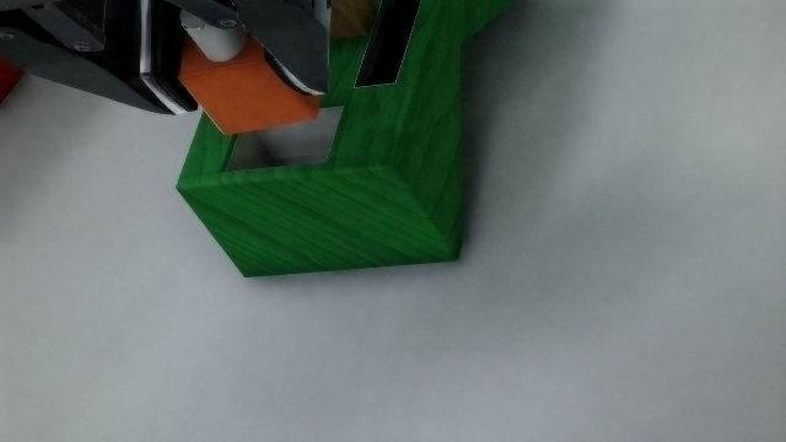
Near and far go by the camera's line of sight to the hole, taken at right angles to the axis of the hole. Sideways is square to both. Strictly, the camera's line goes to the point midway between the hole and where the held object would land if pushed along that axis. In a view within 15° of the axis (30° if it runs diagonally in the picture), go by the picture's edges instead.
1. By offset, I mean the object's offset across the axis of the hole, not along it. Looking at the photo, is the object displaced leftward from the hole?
No
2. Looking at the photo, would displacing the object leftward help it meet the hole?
Yes
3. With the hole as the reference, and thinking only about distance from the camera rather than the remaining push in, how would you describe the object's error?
Closer to the camera than the target
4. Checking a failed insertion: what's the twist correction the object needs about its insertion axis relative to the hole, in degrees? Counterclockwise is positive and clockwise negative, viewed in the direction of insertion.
-7°
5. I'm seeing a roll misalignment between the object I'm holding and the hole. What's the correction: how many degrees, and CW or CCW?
7° CW
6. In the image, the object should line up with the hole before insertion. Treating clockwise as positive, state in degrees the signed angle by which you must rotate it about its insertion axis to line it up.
+7°
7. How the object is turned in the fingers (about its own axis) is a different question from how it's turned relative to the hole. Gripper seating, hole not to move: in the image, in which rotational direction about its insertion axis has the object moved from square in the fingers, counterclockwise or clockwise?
Counterclockwise
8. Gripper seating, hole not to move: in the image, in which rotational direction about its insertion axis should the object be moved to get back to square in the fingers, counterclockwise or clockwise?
Clockwise
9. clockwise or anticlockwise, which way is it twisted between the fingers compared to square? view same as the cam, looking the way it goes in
anticlockwise
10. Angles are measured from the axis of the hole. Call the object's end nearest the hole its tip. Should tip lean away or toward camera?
toward
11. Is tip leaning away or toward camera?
away
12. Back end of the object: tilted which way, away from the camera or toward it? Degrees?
Toward the camera, 6°
